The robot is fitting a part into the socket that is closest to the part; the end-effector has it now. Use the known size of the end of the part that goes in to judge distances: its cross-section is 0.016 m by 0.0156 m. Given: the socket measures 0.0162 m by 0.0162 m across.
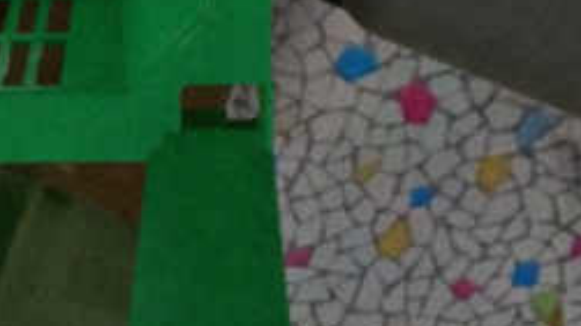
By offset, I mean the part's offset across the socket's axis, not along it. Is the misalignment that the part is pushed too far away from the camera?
No
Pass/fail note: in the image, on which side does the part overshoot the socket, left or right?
Left
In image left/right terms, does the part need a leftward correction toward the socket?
No
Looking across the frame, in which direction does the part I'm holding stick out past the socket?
To the left.
